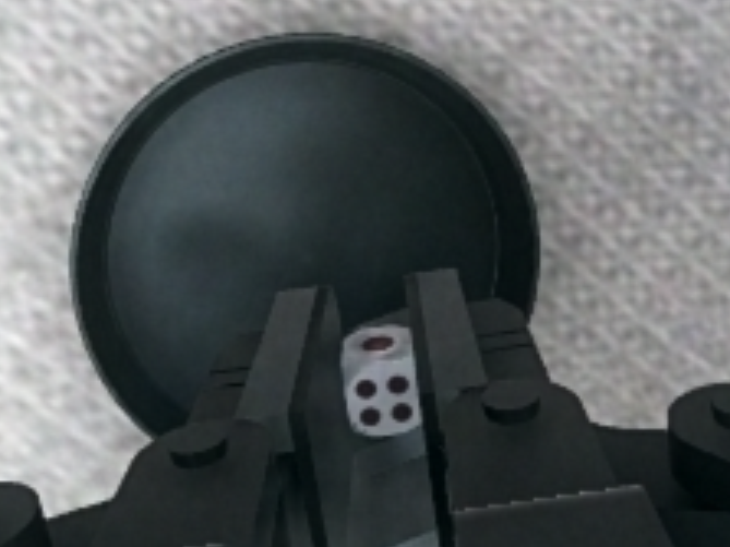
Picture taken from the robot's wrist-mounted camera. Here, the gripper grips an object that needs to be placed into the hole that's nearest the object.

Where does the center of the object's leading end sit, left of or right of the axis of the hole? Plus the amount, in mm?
0 mm
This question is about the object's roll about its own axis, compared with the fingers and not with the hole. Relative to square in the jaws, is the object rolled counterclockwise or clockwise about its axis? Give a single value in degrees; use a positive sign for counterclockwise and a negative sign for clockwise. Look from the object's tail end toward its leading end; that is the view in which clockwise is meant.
0
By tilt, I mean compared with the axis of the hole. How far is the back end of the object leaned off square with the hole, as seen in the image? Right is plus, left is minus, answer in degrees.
8°
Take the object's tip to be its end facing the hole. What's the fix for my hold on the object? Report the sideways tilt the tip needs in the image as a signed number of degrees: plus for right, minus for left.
8°
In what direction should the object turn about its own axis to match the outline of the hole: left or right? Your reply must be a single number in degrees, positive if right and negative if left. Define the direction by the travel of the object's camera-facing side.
13
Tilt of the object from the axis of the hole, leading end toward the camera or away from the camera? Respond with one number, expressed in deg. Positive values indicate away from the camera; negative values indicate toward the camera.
-9
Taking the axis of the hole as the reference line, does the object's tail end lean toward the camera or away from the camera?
away
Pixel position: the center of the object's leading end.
[388, 414]
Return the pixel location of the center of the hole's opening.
[395, 430]
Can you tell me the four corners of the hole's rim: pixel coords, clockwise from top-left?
[341, 419], [424, 387], [452, 442], [362, 479]
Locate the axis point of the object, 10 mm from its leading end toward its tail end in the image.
[379, 350]
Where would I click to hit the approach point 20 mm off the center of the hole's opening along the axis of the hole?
[358, 316]
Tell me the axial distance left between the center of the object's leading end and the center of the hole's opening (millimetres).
3
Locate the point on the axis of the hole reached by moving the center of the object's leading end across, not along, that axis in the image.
[389, 415]
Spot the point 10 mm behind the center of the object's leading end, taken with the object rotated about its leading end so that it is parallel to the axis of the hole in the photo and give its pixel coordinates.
[370, 358]
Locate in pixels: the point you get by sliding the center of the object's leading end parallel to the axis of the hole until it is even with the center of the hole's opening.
[393, 430]
